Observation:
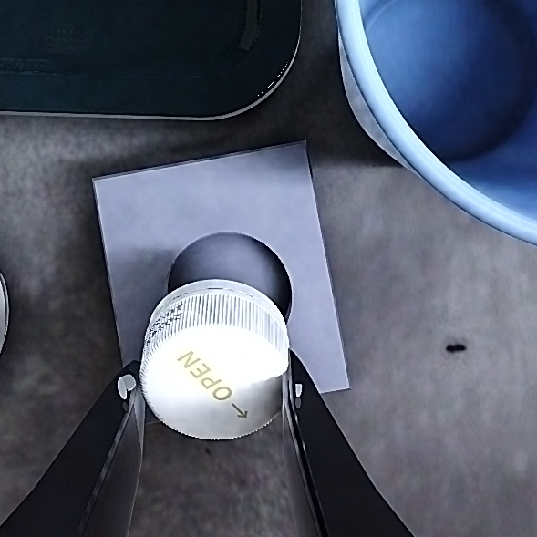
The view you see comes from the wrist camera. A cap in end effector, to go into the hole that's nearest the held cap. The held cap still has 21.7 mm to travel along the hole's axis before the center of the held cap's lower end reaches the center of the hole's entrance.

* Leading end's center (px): (217, 336)
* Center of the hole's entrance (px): (227, 297)
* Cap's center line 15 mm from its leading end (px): (214, 386)
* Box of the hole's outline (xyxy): [163, 232, 291, 362]
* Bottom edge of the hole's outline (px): (227, 362)
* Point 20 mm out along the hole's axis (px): (223, 312)
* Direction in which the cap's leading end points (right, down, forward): [0.03, -0.42, 0.91]
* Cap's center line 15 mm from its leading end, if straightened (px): (213, 352)
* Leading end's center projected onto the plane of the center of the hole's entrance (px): (222, 316)
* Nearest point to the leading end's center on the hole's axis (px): (223, 313)
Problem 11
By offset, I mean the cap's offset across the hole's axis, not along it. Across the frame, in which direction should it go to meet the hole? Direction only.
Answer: right
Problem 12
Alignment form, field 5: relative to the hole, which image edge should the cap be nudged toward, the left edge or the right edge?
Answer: Right edge
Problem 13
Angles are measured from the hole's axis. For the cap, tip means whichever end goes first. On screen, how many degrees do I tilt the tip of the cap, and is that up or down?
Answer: 28.0°, down
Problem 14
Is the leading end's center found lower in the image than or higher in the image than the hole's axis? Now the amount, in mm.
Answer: Lower, 4.7 mm
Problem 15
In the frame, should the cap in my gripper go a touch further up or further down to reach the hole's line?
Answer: up
